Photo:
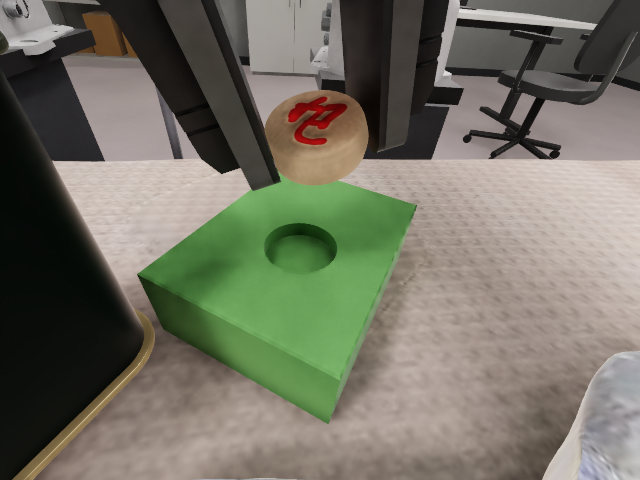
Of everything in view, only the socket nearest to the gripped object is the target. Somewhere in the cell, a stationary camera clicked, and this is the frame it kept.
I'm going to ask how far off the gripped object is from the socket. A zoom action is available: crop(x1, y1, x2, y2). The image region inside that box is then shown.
crop(140, 90, 410, 360)
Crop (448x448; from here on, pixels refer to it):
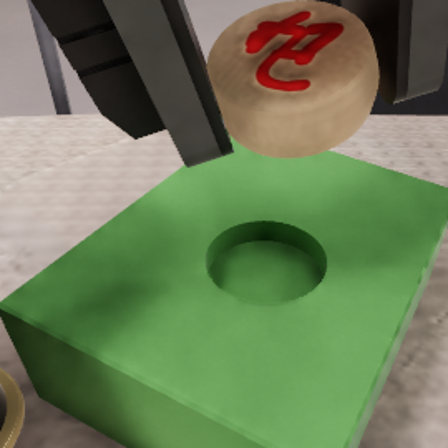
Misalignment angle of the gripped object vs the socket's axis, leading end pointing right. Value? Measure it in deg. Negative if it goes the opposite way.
11
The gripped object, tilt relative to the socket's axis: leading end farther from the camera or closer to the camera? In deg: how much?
Farther, 18°
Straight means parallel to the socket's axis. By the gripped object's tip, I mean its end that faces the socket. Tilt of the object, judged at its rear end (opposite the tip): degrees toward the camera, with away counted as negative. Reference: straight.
18°
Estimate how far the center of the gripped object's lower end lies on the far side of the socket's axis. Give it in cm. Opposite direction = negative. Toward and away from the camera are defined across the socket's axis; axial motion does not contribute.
-0.5
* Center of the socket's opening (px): (266, 258)
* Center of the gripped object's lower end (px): (297, 103)
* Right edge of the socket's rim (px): (327, 262)
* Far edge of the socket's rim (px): (270, 221)
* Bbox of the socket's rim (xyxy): [205, 220, 326, 303]
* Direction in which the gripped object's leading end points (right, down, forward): [0.13, 0.51, 0.85]
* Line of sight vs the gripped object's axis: 48°
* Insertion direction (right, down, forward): [-0.08, 0.75, 0.66]
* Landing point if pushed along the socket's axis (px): (283, 276)
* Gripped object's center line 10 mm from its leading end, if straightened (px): (302, 37)
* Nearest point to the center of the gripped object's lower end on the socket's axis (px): (275, 88)
